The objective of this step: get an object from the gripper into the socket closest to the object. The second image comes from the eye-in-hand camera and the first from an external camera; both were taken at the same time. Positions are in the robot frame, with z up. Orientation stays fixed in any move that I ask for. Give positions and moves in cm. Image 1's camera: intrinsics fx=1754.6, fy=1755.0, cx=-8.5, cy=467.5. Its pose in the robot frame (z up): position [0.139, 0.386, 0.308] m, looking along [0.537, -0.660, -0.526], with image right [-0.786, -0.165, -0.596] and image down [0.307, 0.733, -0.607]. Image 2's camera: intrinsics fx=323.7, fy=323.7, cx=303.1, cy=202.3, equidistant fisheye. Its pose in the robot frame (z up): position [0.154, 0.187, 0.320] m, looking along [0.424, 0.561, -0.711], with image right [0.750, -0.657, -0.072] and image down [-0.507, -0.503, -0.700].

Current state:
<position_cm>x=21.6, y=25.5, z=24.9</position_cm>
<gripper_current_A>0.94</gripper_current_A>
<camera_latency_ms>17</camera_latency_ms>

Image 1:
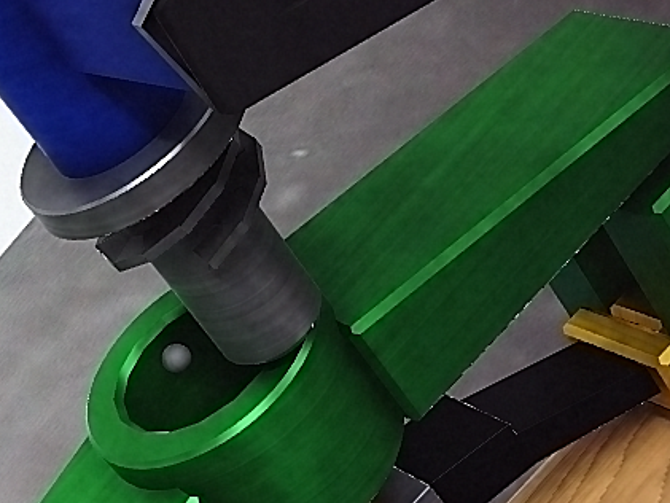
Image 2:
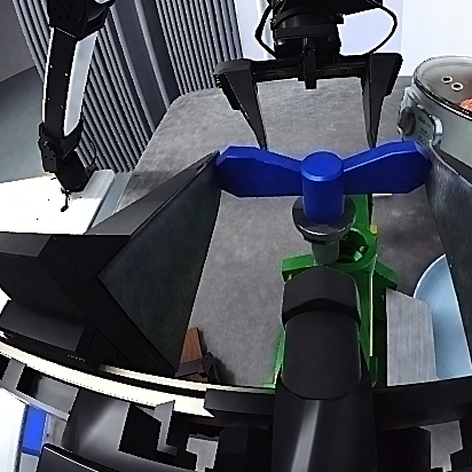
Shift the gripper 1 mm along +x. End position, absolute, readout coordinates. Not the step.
x=21.7, y=25.5, z=24.9
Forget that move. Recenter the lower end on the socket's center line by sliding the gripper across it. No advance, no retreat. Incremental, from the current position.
x=1.1, y=-0.2, z=0.0
